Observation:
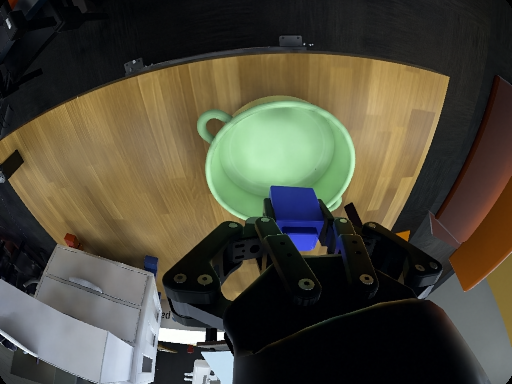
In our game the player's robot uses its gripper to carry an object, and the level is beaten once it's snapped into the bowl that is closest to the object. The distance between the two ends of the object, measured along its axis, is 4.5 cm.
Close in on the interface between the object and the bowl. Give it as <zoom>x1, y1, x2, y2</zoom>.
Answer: <zoom>70, 0, 380, 310</zoom>
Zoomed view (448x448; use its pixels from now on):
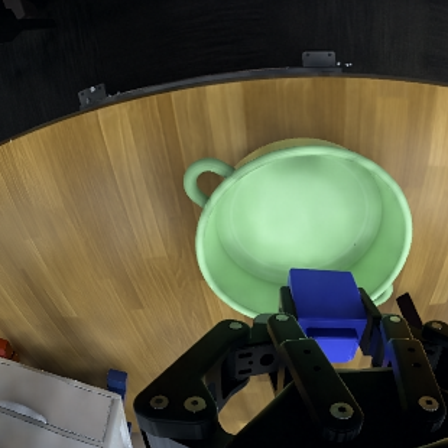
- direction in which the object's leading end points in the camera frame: [-0.03, -0.60, 0.80]
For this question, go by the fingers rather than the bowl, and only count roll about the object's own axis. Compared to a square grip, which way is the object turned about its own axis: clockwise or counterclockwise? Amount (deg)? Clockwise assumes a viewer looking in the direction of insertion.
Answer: 2.7° clockwise
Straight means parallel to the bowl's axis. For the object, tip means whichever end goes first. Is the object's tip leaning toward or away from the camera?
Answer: It's leaning away from the camera.
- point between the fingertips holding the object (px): (320, 301)
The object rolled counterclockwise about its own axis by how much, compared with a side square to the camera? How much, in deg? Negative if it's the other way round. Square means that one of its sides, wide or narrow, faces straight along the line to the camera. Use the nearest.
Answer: -20.6
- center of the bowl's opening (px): (307, 255)
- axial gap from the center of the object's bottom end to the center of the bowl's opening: 43 mm
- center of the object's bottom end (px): (316, 290)
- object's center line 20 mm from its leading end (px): (321, 314)
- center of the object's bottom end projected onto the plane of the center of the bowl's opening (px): (306, 246)
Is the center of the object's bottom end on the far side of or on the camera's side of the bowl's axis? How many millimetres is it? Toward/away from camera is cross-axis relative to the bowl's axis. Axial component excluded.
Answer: 8 mm to the camera's side
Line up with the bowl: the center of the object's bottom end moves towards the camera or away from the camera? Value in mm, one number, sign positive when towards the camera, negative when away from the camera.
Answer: -8
